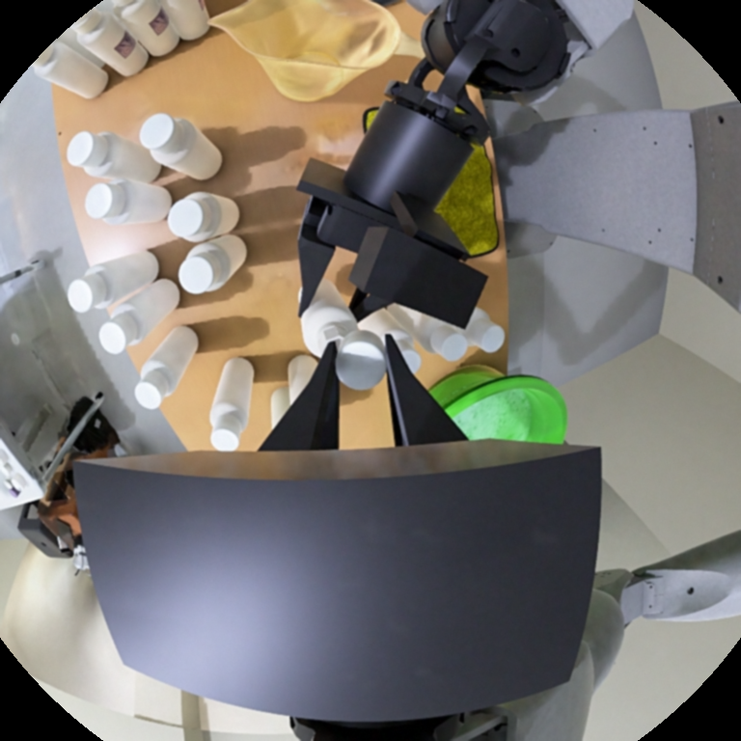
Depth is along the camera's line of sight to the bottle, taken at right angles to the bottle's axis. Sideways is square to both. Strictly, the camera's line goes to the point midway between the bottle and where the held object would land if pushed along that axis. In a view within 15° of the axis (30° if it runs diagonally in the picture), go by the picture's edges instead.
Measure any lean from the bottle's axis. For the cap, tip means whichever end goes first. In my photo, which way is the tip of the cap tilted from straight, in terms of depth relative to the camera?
Away from the camera
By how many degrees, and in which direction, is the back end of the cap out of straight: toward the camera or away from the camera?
12°, toward the camera
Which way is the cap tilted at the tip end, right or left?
Right
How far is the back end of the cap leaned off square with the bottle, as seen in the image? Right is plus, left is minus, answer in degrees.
-11°
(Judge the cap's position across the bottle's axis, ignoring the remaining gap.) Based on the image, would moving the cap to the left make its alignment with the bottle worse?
No
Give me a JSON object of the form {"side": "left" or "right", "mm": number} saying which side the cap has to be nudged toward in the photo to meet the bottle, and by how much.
{"side": "left", "mm": 12.0}
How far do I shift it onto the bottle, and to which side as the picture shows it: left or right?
12.0 mm to the left
